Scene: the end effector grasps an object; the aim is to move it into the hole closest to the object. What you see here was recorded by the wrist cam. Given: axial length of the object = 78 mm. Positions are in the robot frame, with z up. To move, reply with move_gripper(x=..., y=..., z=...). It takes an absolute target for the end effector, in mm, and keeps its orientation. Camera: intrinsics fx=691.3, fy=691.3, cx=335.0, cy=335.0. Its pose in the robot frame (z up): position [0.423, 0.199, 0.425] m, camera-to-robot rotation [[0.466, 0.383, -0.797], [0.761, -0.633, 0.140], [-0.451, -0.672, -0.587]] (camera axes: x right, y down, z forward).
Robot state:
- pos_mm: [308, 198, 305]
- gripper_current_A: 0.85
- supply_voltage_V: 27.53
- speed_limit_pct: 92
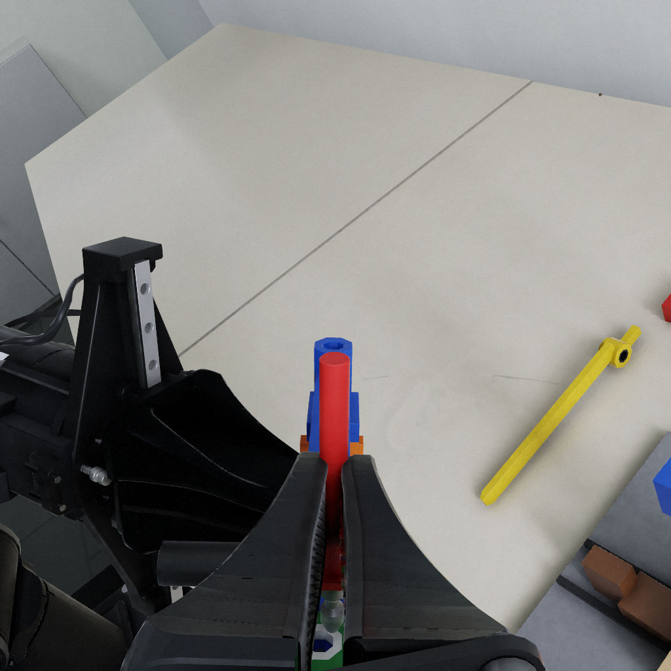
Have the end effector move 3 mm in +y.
move_gripper(x=308, y=201, z=305)
